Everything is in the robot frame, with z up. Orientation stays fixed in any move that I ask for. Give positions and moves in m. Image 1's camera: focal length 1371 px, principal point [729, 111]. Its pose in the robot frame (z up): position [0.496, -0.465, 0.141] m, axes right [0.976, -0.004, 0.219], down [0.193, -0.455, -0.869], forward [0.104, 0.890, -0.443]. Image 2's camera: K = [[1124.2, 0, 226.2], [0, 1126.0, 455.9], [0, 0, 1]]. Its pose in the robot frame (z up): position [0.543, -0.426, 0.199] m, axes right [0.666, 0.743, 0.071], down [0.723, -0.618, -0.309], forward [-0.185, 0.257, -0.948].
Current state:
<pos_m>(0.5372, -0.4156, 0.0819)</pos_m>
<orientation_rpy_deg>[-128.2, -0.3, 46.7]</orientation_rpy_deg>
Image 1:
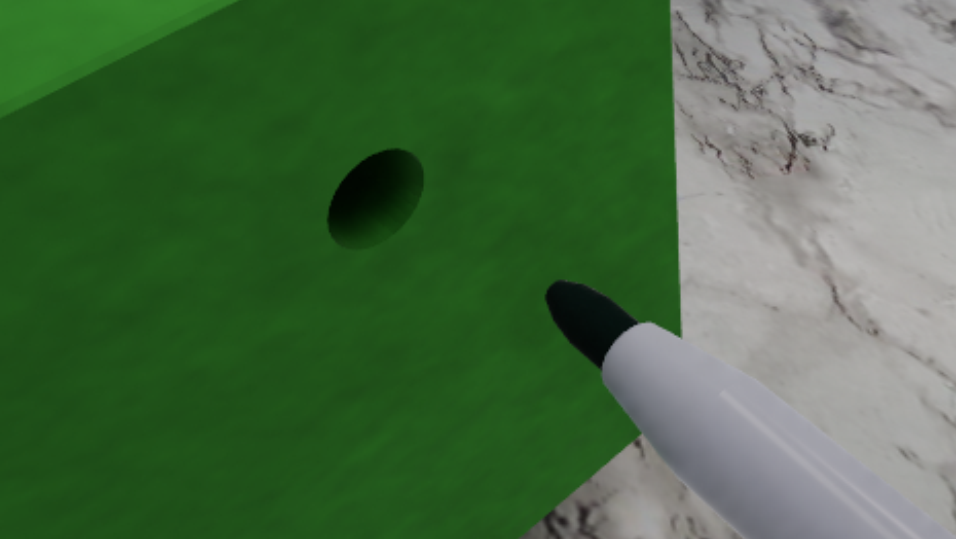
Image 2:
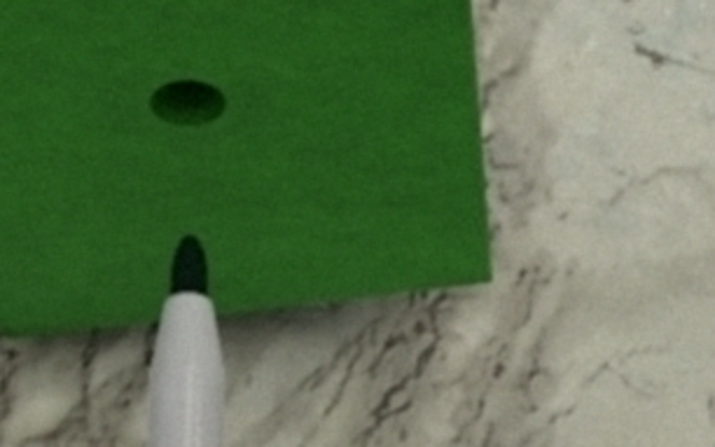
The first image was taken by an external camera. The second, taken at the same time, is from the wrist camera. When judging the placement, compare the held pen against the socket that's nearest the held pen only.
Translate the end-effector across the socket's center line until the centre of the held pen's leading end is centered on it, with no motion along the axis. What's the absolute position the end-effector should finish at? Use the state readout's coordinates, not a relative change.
(0.5371, -0.4158, 0.0779)
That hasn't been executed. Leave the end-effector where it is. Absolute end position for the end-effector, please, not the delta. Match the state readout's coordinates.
(0.5372, -0.4156, 0.0819)
